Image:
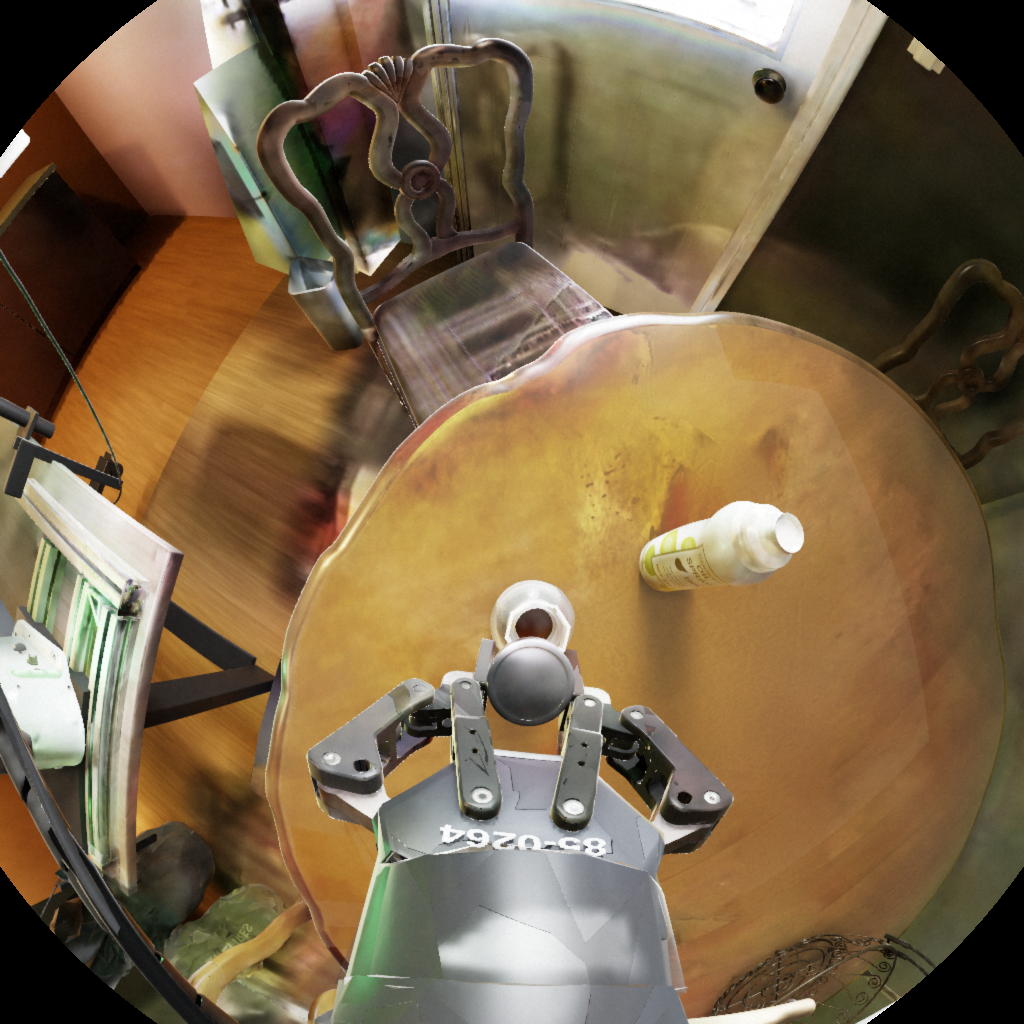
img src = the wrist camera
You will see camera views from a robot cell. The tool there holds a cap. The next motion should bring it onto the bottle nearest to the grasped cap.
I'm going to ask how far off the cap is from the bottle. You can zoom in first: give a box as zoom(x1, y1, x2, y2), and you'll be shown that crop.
zoom(440, 560, 660, 780)
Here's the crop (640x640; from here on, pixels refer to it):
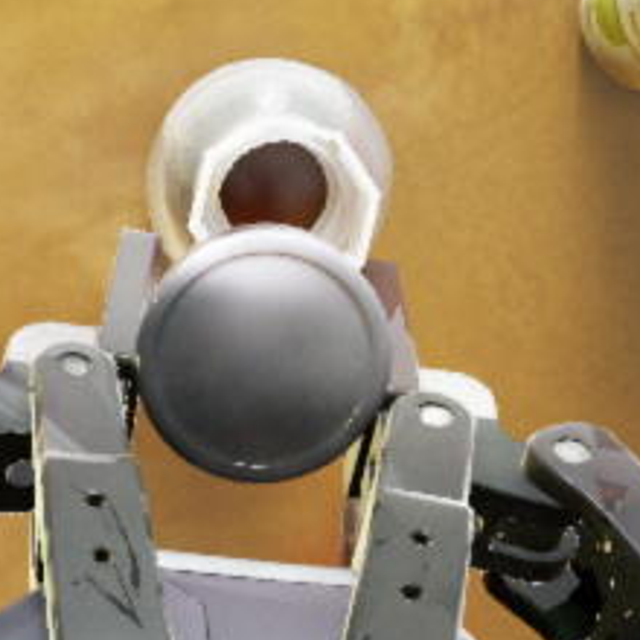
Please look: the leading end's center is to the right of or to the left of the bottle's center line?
Left
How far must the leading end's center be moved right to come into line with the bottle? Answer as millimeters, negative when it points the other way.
4.2
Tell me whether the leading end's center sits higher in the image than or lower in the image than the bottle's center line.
Lower
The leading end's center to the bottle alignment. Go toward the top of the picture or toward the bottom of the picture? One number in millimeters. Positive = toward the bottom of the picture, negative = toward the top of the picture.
-18.4
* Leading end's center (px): (260, 338)
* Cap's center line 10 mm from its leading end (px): (262, 351)
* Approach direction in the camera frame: [0.00, 0.20, 0.98]
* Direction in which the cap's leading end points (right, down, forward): [0.01, 0.20, 0.98]
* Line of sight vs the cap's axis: 11 degrees
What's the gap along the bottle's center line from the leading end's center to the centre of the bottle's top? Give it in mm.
Hard to tell from nearly end-on: about 0 to 14 mm. A look from the side would settle it.
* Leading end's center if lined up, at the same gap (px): (288, 217)
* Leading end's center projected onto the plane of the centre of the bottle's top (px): (257, 327)
